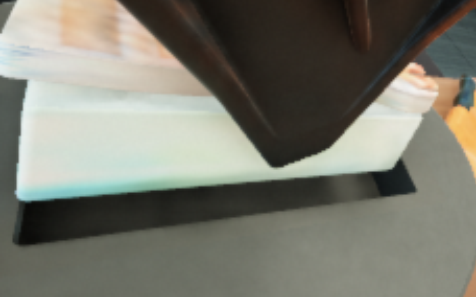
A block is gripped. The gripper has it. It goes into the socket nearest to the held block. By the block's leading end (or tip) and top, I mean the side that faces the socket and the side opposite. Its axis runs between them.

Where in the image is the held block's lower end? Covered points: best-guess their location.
(246, 127)
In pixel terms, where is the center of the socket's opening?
(263, 143)
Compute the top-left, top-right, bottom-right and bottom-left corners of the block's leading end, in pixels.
(39, 66), (354, 90), (393, 171), (14, 205)
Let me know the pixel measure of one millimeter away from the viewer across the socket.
2.9
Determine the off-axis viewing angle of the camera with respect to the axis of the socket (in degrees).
46°
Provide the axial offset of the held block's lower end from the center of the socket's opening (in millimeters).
1.2 mm
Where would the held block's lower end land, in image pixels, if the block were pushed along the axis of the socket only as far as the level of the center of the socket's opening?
(244, 130)
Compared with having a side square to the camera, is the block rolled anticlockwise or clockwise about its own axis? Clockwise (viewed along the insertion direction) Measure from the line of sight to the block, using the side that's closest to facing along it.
Anticlockwise
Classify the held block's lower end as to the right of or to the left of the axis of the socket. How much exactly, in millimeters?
Left, 4.7 mm
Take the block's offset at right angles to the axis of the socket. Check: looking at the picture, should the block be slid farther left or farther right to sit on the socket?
Farther right
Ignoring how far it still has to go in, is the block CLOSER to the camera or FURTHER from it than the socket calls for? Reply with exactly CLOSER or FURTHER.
FURTHER
